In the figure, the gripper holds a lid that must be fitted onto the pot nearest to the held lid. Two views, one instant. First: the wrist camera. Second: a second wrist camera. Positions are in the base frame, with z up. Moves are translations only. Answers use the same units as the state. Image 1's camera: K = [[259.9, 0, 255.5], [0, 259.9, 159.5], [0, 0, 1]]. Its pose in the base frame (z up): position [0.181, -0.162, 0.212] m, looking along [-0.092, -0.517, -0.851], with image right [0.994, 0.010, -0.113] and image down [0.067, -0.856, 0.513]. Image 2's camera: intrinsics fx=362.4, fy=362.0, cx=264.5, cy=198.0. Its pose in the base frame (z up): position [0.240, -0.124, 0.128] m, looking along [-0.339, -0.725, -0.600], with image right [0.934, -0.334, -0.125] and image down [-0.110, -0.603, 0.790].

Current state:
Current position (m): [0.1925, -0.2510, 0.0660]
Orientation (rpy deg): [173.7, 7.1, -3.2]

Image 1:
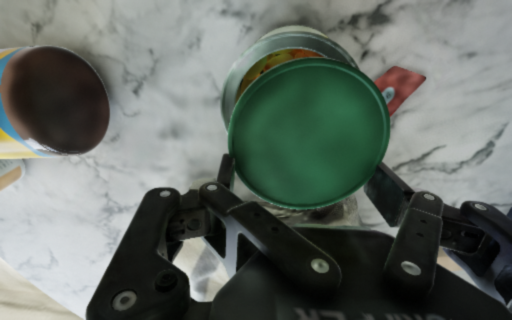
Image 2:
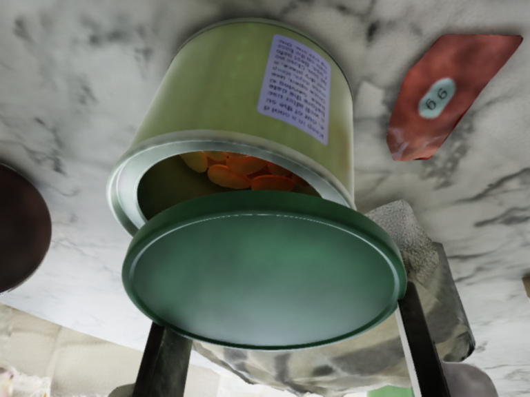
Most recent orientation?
[173.7, 7.1, -3.2]
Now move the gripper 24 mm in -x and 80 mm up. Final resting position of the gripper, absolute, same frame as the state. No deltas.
[0.1685, -0.2510, 0.1460]
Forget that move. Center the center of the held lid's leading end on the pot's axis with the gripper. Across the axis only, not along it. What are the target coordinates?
[0.1820, -0.2398, 0.0660]
